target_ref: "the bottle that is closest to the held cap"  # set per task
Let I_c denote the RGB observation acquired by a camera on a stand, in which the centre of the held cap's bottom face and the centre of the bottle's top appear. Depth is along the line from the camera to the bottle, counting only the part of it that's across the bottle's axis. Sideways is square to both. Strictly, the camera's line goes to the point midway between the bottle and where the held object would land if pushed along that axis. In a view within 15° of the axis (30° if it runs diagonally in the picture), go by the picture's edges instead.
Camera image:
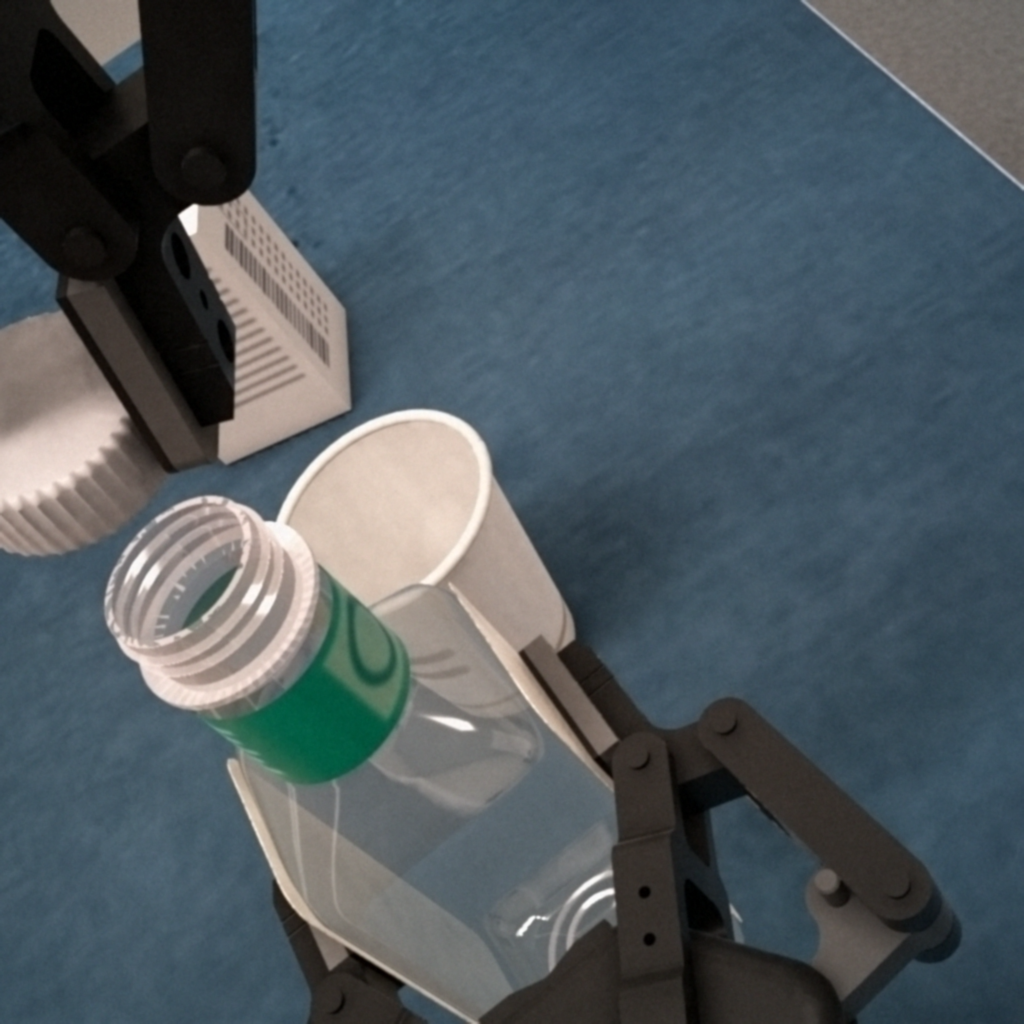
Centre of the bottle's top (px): (176, 569)
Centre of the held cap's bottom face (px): (73, 454)
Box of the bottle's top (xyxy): [104, 495, 250, 647]
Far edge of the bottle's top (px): (135, 534)
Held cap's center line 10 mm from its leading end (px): (41, 417)
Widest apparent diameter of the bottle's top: 180 px
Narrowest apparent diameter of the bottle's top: 111 px
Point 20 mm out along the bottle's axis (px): (100, 505)
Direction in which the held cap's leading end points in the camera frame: [0.23, 0.52, 0.83]
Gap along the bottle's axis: 31.6 mm
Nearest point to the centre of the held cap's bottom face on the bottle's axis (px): (52, 464)
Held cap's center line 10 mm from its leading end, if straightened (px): (29, 416)
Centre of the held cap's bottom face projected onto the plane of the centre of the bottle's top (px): (195, 560)
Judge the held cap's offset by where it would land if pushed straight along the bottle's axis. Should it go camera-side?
No.
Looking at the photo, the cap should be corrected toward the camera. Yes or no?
No
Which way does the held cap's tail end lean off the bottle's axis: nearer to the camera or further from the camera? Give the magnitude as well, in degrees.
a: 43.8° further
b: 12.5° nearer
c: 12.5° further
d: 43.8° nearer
b
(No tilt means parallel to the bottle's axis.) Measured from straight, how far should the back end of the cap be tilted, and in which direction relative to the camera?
12.5°, away from the camera
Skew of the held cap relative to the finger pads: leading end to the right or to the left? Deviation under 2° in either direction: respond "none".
none
